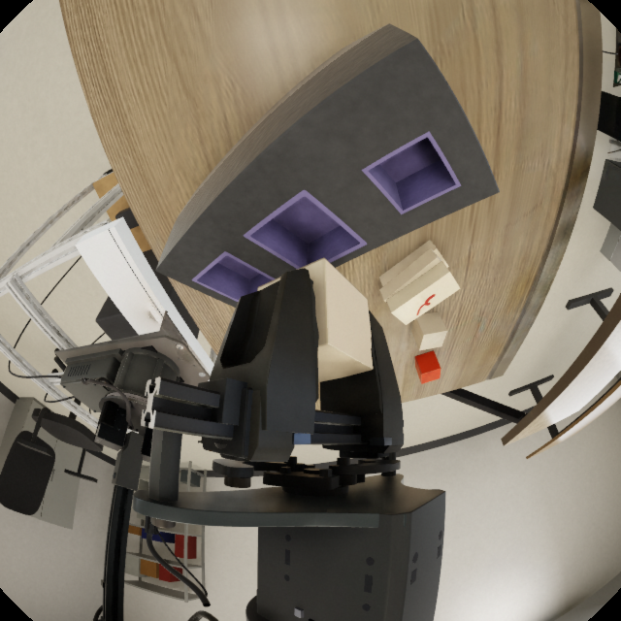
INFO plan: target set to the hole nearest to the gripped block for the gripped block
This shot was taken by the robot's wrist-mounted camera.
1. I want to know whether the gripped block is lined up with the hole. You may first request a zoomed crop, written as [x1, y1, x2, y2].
[210, 190, 410, 390]
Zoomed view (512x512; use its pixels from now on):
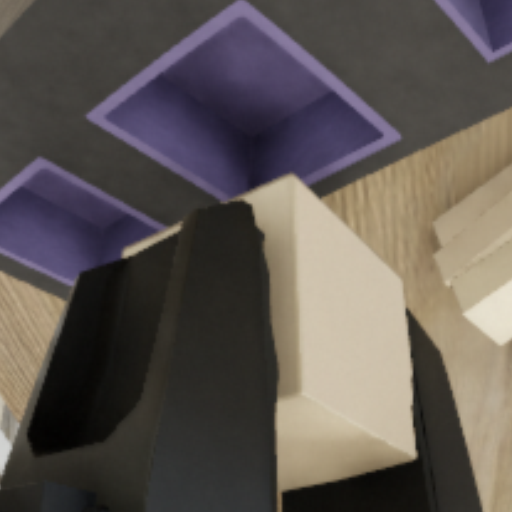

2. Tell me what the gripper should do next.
Swing the gripped block's rear end 2.8° to the left, pivoting on its leading end. Twist it 8.0° anticlockwise, as seen from its rear end. Shift the gripped block 4.6 mm to the left. Then push it straight in.

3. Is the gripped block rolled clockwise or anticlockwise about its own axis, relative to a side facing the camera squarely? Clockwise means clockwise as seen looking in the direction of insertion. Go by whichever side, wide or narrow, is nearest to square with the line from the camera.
Anticlockwise

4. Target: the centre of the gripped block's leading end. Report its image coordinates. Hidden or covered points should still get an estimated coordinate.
(266, 260)

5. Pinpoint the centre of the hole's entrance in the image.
(244, 124)

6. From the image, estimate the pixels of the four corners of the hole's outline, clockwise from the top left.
(102, 117), (240, 13), (386, 136), (246, 207)

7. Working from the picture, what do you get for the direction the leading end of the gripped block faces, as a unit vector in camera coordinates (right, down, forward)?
[-0.01, -0.87, 0.49]

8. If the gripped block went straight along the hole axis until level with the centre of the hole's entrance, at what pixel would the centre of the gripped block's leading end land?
(272, 124)

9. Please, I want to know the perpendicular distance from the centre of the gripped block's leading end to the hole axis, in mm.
4.6 mm
